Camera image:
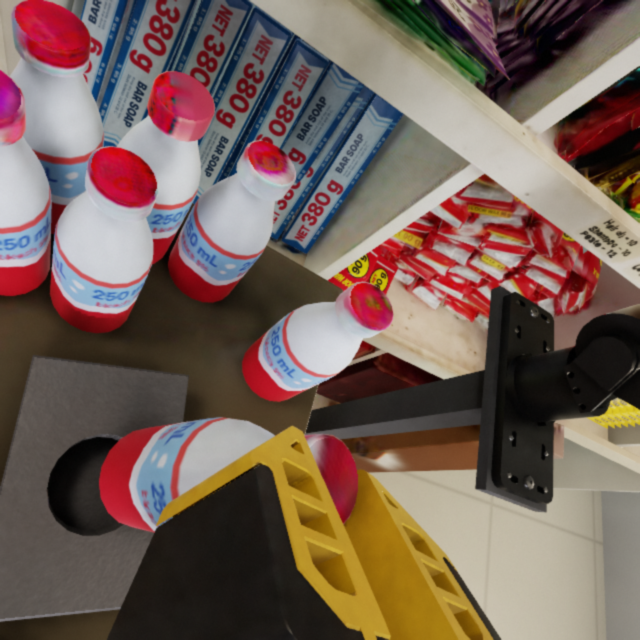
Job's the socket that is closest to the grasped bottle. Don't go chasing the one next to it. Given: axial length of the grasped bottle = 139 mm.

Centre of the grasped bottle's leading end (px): (143, 475)
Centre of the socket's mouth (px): (100, 483)
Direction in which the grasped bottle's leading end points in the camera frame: [-0.67, 0.23, 0.70]
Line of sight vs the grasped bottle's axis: 22 degrees
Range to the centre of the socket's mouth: 26.2 cm
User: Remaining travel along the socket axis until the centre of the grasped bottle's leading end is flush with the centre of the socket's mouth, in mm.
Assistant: Unclear when looking along the axis: roughly 0 to 19 mm. A look from the side would help.
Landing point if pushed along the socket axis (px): (141, 475)
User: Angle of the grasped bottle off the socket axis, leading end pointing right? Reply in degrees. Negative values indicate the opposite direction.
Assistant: -13
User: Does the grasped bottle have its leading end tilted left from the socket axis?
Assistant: Yes
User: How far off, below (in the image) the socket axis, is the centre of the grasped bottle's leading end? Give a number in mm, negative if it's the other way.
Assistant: -3.4
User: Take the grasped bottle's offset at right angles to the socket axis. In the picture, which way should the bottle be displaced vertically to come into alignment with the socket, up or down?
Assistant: Down
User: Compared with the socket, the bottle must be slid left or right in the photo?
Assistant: Left
